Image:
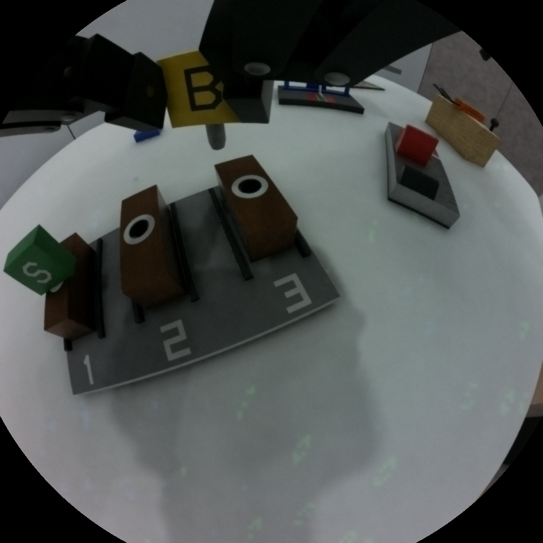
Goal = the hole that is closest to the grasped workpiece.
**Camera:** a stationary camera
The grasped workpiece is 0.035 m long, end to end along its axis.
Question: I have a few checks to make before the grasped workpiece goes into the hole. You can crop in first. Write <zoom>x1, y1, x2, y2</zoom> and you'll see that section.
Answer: <zoom>140, 50, 320, 230</zoom>
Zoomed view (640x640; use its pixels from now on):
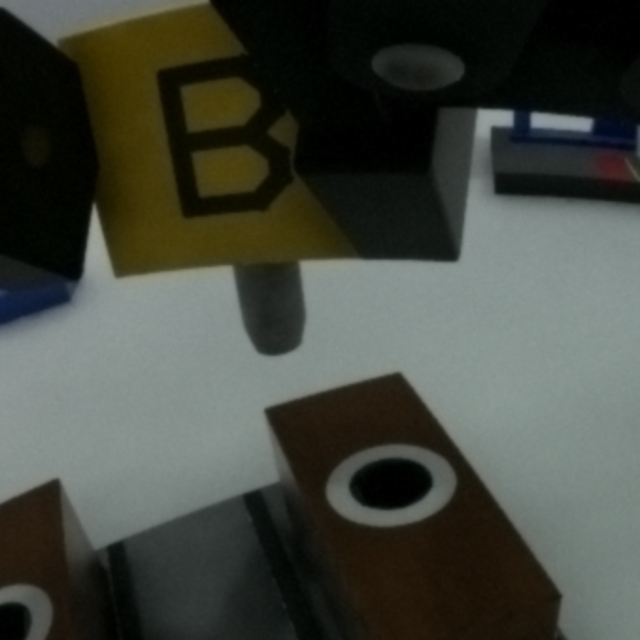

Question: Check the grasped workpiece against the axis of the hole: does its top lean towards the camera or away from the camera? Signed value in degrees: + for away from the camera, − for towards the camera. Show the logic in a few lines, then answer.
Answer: If it were straight, the grasped workpiece would be seen about 62° from end-on
It's seen about 63° from end-on
Its top leans 63 - 62 = 1° away from the camera, so its lower end points towards the camera
=> 1

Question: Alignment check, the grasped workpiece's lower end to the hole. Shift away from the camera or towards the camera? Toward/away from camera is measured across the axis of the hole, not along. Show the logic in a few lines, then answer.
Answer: Lower end at (279, 346), hole at (391, 483)
Gap along the axis ≈ 16.5 mm
Pushed straight in, it lands at (303, 472)
Its miss has a component of 24.8 px away from the camera
Scale that way ≈ 5.56 px/mm
Offset = 24.8 / 5.56 = 4.5 mm
=> towards
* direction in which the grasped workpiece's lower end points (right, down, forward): [-0.01, 0.47, 0.88]
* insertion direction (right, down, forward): [0.00, 0.46, 0.89]
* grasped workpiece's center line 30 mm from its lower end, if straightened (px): (231, 51)
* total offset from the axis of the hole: 10.3 mm
